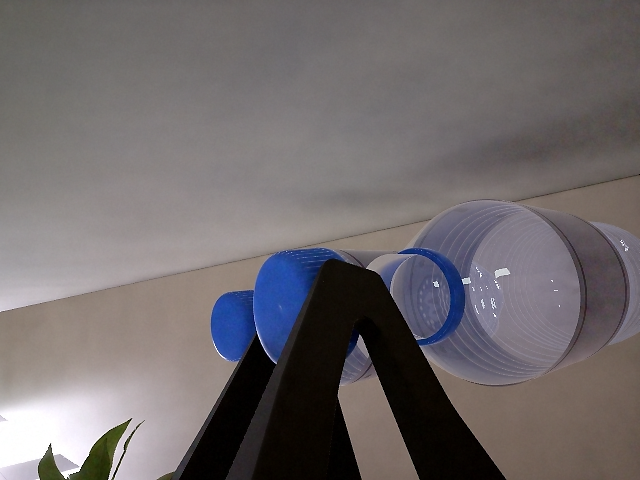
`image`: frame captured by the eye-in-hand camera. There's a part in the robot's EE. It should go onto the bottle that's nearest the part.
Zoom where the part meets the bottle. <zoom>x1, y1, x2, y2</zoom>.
<zoom>270, 180, 500, 410</zoom>
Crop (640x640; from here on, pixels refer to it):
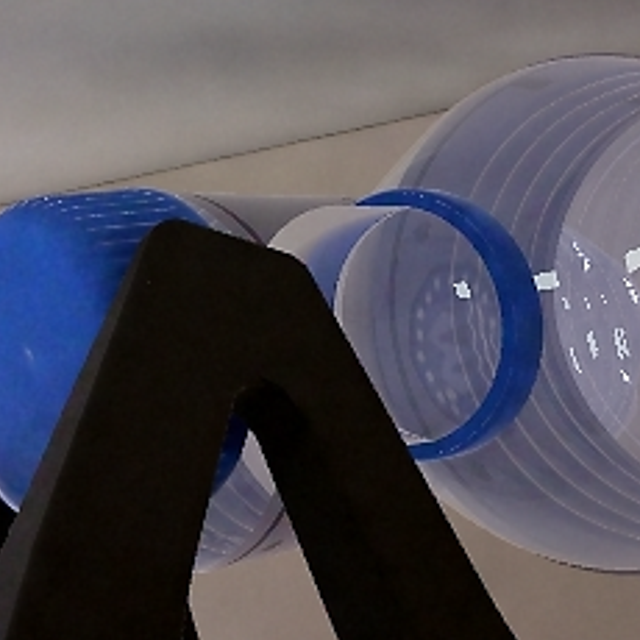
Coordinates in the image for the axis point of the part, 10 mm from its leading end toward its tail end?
(57, 361)
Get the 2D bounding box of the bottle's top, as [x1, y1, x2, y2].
[246, 207, 441, 454]
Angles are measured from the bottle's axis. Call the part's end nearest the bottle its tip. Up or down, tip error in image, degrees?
Up 2.0°
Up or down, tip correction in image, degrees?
Down 2.0°
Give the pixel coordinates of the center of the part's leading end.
(150, 349)
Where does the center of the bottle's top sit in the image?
(336, 329)
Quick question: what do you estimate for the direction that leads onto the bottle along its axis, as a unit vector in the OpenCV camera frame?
[0.73, 0.04, 0.68]
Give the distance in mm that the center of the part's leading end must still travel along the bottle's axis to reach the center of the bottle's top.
25.1 mm
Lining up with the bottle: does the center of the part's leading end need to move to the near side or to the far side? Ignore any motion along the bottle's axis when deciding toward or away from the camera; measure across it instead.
Near side
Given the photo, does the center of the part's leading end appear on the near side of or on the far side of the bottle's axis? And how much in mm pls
1.7 mm to the far side
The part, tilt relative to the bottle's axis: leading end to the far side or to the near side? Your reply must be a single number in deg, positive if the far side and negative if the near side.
-7.7
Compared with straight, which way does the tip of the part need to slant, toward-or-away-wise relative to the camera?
Away from the camera
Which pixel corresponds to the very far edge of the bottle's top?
(244, 336)
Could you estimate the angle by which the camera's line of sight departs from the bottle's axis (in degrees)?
38.4
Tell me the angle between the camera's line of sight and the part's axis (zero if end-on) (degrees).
54.3
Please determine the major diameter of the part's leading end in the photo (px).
329
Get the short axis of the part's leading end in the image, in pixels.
190
